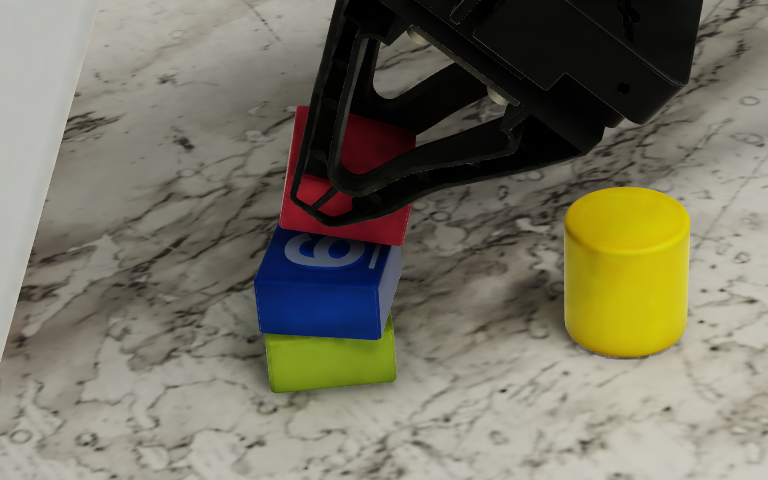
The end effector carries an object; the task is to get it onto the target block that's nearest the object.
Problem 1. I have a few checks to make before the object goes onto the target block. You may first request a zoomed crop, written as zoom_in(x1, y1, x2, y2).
zoom_in(200, 60, 480, 340)
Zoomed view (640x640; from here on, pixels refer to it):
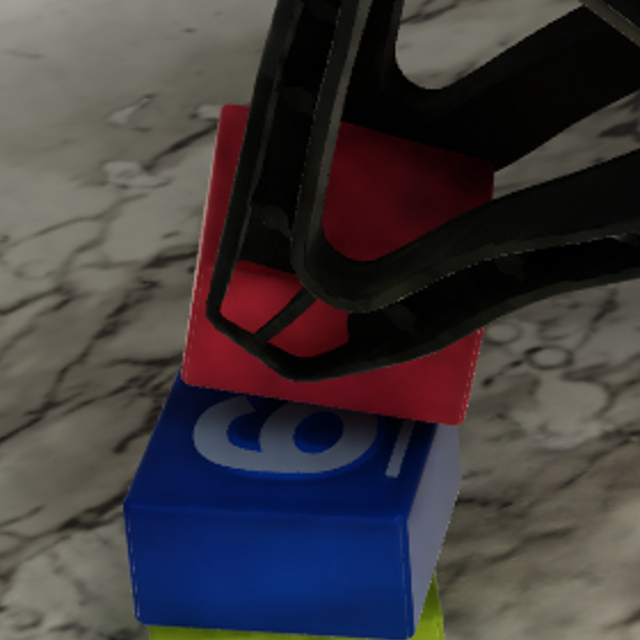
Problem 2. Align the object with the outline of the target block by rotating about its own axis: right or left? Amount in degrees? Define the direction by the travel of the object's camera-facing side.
left, 8 deg
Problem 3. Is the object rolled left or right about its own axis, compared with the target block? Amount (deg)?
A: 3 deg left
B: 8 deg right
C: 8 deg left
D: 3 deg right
B
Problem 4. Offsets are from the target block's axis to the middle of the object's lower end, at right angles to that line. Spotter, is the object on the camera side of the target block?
No
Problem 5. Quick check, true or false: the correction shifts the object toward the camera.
True
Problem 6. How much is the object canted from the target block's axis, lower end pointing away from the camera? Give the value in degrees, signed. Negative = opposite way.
6
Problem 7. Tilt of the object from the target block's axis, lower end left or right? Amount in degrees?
left, 12 deg
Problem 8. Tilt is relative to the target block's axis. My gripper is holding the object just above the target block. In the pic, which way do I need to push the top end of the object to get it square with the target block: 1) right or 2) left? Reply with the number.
2
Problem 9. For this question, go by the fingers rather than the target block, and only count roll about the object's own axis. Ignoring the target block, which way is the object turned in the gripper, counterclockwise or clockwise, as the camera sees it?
It's turned counterclockwise in the gripper.
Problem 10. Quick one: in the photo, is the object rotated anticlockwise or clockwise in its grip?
It's rotated anticlockwise in its grip.
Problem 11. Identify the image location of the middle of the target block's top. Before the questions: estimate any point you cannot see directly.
[291, 430]
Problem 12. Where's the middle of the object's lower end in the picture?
[329, 320]
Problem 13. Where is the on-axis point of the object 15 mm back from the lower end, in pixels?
[351, 205]
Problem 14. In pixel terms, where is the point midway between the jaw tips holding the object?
[291, 251]
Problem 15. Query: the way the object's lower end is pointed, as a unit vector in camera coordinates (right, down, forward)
[-0.16, 0.78, 0.61]
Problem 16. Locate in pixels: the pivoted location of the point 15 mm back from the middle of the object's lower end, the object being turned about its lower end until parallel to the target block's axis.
[320, 196]
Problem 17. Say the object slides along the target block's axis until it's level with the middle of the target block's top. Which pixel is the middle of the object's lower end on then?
[333, 362]
